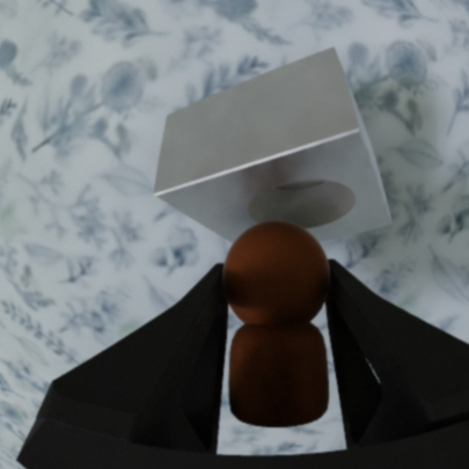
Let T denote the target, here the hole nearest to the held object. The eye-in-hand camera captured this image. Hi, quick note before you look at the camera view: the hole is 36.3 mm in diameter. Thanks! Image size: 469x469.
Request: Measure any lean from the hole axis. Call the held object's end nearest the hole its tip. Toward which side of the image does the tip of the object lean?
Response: Right
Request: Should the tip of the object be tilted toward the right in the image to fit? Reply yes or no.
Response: no
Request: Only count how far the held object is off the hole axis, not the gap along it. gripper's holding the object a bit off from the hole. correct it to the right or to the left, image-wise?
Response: to the right
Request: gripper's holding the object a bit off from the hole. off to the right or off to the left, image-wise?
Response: to the left
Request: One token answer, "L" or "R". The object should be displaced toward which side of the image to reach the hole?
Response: R
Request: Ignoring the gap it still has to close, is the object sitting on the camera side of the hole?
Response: No
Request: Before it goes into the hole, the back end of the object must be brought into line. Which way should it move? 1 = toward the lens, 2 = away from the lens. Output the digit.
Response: 1
